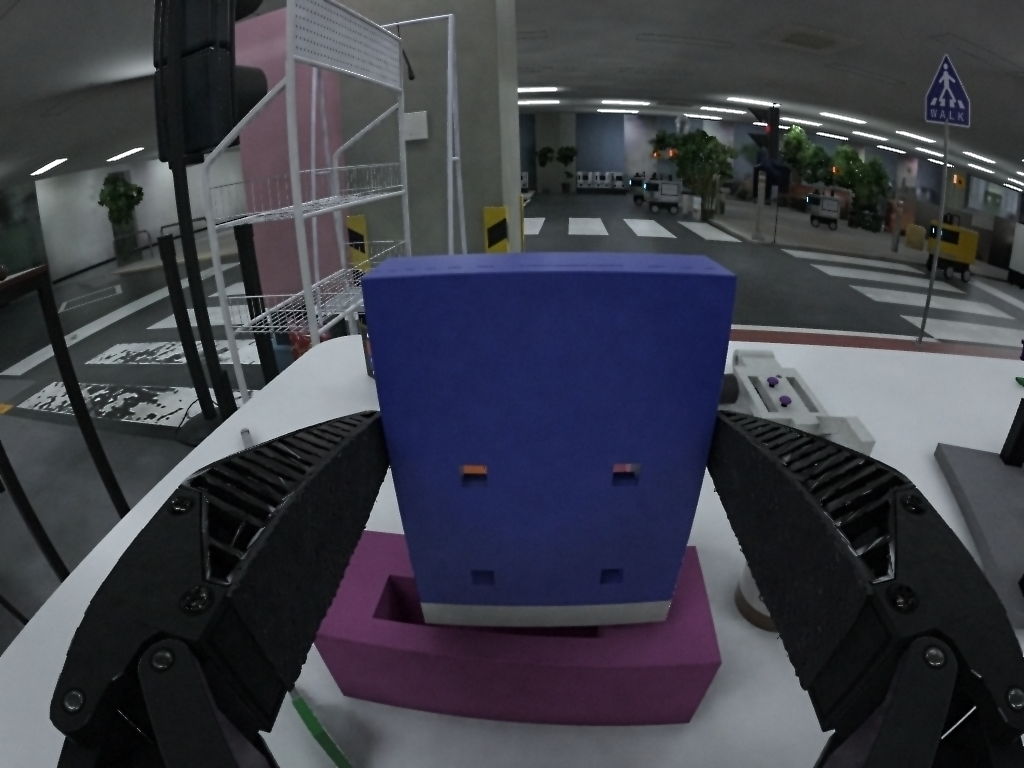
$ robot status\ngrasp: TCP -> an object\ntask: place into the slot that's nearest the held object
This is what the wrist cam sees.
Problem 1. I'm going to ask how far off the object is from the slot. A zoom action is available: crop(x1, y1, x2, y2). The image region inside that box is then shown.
crop(270, 140, 820, 690)
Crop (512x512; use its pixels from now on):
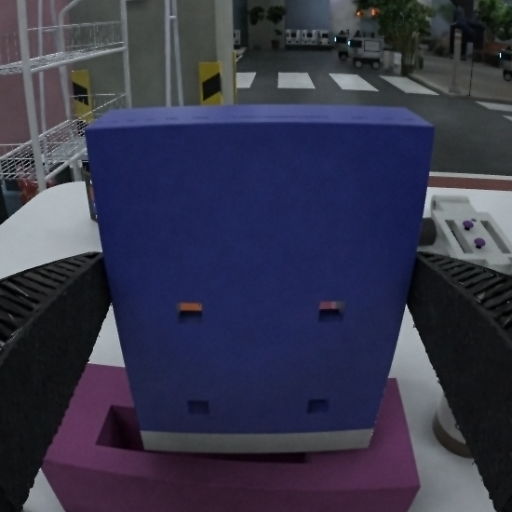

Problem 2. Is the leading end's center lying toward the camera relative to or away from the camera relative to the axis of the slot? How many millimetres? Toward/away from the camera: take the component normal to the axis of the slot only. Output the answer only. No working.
toward, 2 mm

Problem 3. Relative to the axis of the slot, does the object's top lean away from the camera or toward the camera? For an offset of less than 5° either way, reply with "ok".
ok

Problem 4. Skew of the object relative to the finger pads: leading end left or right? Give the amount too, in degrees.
right, 0.2°

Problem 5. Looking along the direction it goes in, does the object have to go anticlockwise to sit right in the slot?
No

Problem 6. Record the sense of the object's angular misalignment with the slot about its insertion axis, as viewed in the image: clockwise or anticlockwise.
anticlockwise
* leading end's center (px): (256, 430)
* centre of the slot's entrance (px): (203, 435)
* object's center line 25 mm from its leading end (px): (257, 382)
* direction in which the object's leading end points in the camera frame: [0.03, 0.90, 0.44]
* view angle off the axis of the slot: 38.3°
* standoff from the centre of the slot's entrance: 4 mm
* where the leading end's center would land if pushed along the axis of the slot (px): (256, 437)
